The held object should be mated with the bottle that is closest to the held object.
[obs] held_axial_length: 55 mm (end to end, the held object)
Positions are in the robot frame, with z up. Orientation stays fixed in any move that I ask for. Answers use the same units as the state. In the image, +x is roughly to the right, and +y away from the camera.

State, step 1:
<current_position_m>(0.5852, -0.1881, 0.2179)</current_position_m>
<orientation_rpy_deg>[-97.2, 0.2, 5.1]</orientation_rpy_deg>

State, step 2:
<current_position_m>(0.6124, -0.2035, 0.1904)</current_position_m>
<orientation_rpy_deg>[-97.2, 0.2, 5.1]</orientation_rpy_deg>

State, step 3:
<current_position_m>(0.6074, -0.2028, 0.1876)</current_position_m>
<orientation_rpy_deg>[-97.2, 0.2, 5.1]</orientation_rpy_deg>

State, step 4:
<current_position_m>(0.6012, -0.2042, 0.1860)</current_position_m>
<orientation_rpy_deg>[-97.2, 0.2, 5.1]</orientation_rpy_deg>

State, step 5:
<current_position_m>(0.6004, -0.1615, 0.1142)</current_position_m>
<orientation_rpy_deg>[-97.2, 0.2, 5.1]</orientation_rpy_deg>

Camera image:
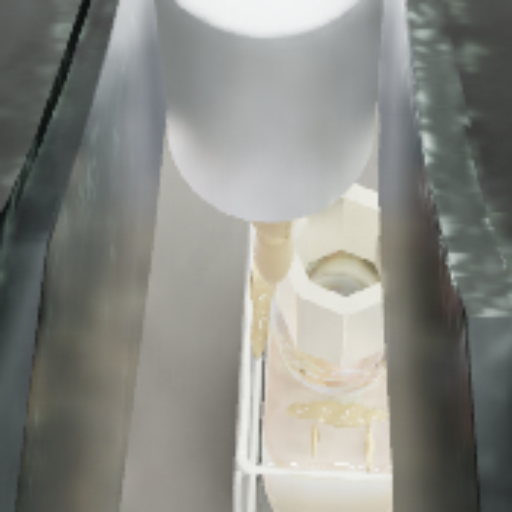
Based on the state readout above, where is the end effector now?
(0.6004, -0.1615, 0.1142)
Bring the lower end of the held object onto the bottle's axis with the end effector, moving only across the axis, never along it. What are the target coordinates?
(0.6059, -0.1586, 0.1142)
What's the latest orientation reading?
[-97.2, 0.2, 5.1]
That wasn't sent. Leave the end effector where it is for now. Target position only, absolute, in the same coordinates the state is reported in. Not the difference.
(0.6004, -0.1615, 0.1142)
